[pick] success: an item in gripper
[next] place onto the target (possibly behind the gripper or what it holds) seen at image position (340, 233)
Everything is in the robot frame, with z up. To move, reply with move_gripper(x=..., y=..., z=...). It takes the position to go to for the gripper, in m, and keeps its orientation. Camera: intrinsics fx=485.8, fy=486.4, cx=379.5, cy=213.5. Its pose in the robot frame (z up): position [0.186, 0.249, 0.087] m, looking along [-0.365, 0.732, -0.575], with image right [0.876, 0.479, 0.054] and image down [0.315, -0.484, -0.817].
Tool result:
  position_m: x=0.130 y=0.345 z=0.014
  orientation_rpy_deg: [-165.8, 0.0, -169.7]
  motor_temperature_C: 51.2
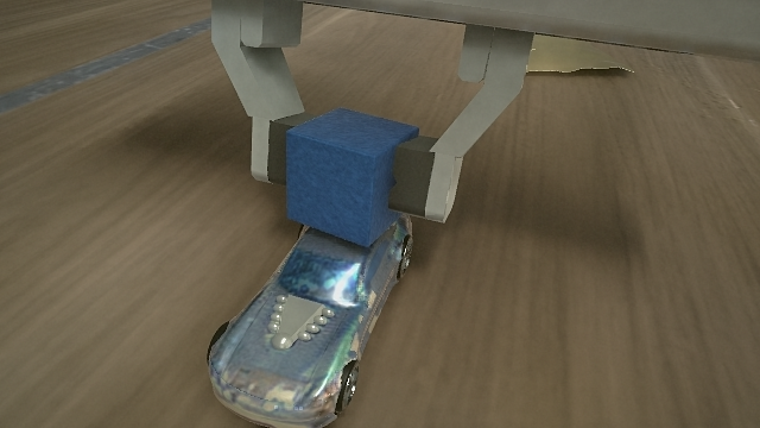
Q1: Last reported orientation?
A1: [-165.8, 0.0, -169.7]
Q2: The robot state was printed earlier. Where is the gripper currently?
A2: x=0.130 y=0.345 z=0.014
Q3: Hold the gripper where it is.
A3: move_gripper(x=0.130, y=0.345, z=0.014)
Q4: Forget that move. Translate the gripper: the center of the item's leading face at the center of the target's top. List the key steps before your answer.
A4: Now at x=0.130 y=0.345 z=0.014
Move by x=0.001 y=-0.007 z=-0.002
x: 0.130 + 0.001 = 0.131
y: 0.345 - 0.007 = 0.338
z: 0.014 - 0.002 = 0.012
=> move_gripper(x=0.131, y=0.338, z=0.012)
